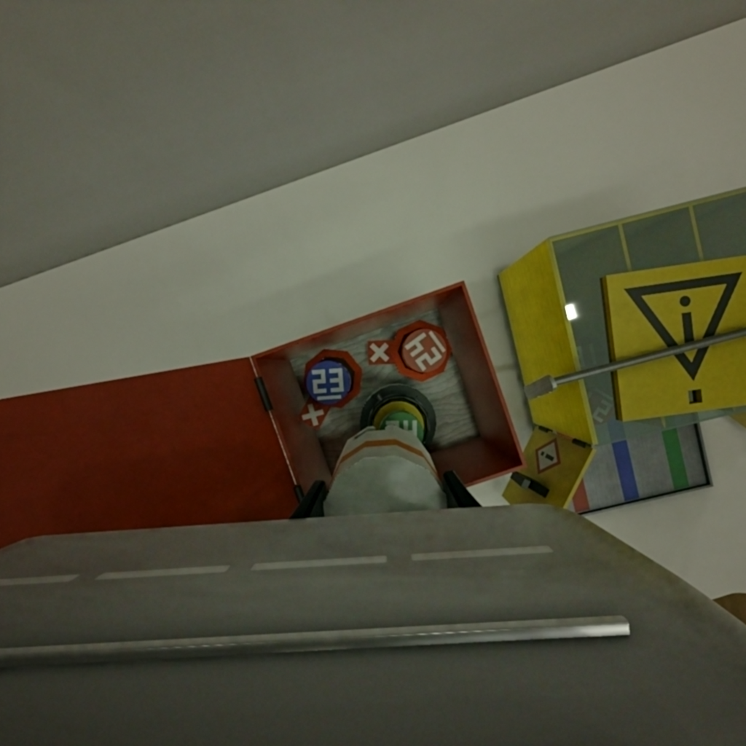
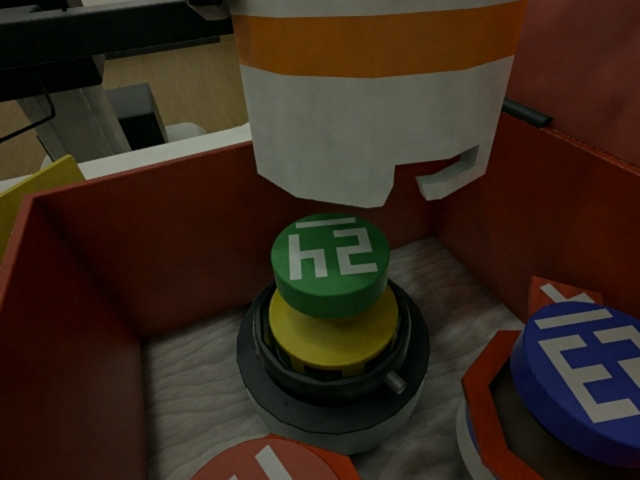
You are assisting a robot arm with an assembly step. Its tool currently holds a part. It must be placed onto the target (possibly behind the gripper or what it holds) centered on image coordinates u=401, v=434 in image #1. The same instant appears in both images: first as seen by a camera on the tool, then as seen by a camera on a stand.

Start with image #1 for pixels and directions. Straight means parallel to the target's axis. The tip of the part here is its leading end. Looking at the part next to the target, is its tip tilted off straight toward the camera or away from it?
Its tip is tilted off toward the camera.

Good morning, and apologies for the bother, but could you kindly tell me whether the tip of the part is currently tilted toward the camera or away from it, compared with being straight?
Toward

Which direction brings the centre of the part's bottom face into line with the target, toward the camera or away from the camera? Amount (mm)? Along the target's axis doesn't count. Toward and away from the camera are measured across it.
Toward, 17 mm

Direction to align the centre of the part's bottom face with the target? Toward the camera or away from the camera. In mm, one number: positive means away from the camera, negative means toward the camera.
-17

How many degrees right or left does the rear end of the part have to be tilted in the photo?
2° right.

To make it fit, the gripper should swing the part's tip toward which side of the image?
Left
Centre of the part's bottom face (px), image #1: [384, 469]
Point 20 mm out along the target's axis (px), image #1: [404, 441]
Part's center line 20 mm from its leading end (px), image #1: [384, 485]
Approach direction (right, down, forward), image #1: [0.01, -0.03, 1.00]
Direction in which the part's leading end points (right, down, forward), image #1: [0.03, -0.13, 0.99]
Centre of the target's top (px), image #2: [329, 248]
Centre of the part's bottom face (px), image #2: [367, 148]
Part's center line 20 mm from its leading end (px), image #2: [369, 72]
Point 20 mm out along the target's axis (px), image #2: [326, 188]
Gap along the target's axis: 19 mm
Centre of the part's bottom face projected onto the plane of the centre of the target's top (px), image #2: [365, 202]
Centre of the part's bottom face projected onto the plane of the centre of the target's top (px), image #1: [383, 460]
